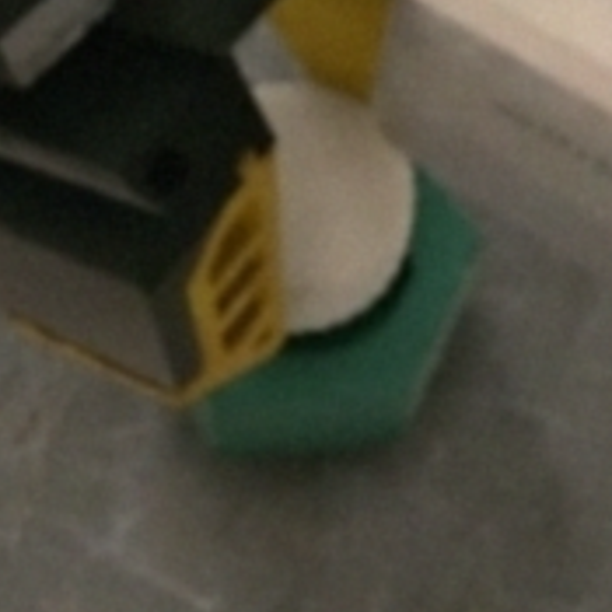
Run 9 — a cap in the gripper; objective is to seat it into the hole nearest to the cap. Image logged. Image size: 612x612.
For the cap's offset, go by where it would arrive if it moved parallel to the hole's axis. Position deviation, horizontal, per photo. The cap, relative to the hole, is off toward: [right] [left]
Left

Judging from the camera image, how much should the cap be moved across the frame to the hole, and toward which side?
2 mm toward the right

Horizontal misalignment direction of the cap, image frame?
left

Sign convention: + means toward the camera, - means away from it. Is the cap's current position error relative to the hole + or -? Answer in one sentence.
The error is -.

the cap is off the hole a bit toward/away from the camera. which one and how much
away, 1 mm

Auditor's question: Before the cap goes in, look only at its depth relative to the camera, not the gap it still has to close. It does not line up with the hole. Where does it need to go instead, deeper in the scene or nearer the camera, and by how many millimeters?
Nearer the camera, 1 mm
